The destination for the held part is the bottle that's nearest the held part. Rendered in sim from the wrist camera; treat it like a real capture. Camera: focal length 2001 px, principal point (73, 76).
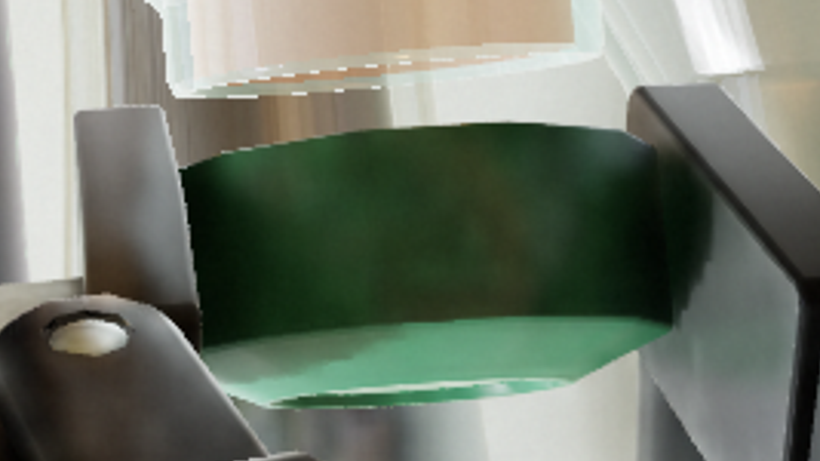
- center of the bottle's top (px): (383, 77)
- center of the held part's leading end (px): (394, 175)
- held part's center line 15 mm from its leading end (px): (412, 362)
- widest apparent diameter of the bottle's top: 437 px
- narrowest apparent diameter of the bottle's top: 24 px
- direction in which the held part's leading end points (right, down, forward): [-0.06, -0.97, 0.23]
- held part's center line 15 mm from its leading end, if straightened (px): (411, 362)

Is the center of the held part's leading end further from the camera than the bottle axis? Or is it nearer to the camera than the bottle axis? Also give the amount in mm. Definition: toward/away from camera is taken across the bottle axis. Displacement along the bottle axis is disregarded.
Can't tell exactly from this view: somewhere between 5 mm nearer and 14 mm further. A closer look or another angle would help.

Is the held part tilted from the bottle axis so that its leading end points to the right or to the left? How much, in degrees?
left, 0.3°

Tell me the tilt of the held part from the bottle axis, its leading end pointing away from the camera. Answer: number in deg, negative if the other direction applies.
9.6

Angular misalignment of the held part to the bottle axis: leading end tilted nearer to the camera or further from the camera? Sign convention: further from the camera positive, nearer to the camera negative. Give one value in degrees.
9.6
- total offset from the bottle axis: 0 mm
